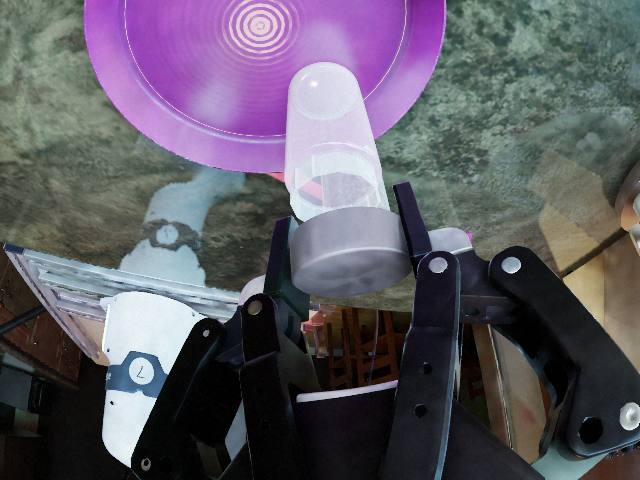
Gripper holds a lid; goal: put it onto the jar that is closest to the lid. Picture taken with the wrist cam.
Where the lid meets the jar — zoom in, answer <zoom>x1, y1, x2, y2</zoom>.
<zoom>240, 150, 430, 340</zoom>
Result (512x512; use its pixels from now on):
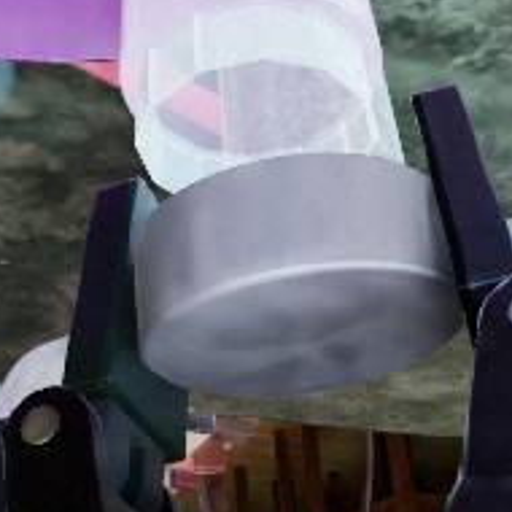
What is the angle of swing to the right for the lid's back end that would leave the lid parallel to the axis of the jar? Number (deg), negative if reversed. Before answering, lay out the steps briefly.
Leading end at (291, 240)
10 mm back along its center line: (302, 308)
If it were straight, that would be at (299, 304)
The difference has a component of 2.9 px to the right
At about 7.72 px/mm, that's 2.9 / 7.72 = 0.4 mm
Its back end leans asin(0.4 / 10) = 2° that way, so its leading end points to the left
Answer: -2
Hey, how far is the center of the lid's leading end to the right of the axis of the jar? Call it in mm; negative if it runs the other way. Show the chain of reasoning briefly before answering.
Leading end at (291, 240), jar at (258, 141)
Gap along the axis ≈ 20.0 mm
Pushed straight on, it lands at (278, 129)
Its miss has a component of 21.0 px to the right
Scale that way ≈ 6.68 px/mm
Offset = 21.0 / 6.68 = 3.1 mm
Answer: +3.1
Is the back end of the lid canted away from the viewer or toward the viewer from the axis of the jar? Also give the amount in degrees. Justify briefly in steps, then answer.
If it were straight, the lid would be seen about 56° from end-on
It's seen about 62° from end-on
Its back end leans 62 - 56 = 6° away from the viewer, so its leading end points toward the viewer
Answer: Away, 6 degrees
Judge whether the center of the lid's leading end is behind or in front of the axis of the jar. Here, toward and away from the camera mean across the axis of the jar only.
In front
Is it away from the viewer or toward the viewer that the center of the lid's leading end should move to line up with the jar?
Away
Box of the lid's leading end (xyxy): [133, 151, 447, 306]
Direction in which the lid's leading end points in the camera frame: [-0.10, -0.88, 0.47]
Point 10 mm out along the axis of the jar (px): (264, 194)
